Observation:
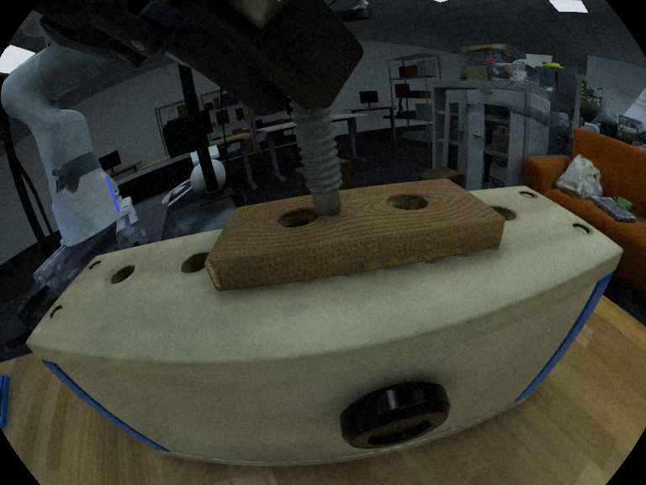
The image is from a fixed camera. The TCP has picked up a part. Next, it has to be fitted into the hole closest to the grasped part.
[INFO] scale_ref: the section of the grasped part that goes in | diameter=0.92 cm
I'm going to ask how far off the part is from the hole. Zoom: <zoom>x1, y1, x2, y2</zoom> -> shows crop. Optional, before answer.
<zoom>240, 70, 430, 260</zoom>
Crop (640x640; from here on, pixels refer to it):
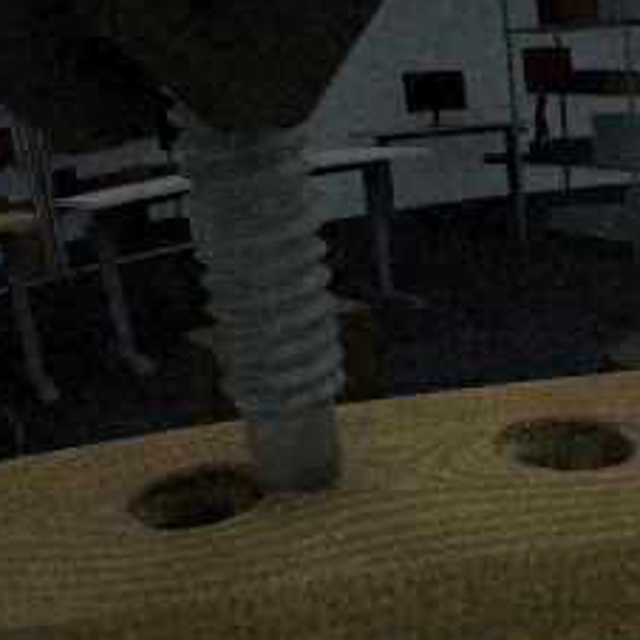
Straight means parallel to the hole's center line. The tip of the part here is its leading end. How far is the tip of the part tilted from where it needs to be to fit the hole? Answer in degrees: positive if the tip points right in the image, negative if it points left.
+1.7°
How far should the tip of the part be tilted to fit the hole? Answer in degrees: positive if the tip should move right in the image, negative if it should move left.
-1.7°
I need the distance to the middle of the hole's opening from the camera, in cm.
8.2 cm
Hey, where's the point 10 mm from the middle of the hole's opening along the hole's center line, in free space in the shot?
(178, 394)
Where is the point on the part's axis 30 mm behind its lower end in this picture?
(243, 154)
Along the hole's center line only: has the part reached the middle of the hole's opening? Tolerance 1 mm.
Yes
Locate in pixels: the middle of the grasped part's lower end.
(299, 473)
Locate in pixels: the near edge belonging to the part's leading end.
(305, 493)
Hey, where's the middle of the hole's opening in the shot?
(197, 494)
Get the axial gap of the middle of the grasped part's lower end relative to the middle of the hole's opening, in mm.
0.4 mm
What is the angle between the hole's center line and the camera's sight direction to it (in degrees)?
66.4 degrees
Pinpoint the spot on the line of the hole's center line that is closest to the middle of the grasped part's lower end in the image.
(196, 490)
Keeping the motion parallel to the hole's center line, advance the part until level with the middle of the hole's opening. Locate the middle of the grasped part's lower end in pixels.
(300, 477)
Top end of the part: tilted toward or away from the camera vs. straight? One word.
toward
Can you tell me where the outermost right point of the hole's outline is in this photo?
(266, 482)
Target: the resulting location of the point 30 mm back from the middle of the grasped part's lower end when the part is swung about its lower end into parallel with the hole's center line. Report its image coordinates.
(253, 151)
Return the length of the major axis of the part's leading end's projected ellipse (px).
89 px
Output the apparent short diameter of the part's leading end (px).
39 px
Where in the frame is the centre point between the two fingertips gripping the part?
(229, 51)
